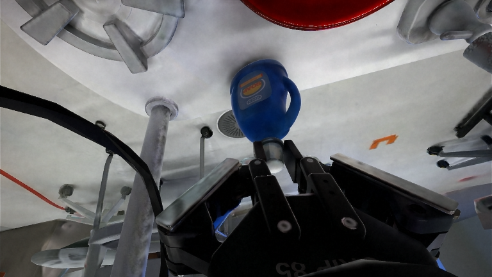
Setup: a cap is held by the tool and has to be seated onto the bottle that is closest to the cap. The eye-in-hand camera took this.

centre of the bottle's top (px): x=268, y=138
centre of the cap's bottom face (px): x=270, y=147
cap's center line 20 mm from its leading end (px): x=272, y=163
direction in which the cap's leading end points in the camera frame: [0.01, -0.67, 0.75]
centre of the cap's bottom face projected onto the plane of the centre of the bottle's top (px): x=268, y=138
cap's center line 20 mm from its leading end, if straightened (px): x=274, y=165
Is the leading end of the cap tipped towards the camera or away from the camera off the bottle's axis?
away
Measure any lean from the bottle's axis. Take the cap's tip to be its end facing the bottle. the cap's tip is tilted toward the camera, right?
no
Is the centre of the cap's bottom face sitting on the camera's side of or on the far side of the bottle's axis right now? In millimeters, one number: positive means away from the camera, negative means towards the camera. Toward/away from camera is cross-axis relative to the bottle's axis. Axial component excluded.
-0.5
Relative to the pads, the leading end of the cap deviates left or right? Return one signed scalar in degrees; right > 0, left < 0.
4
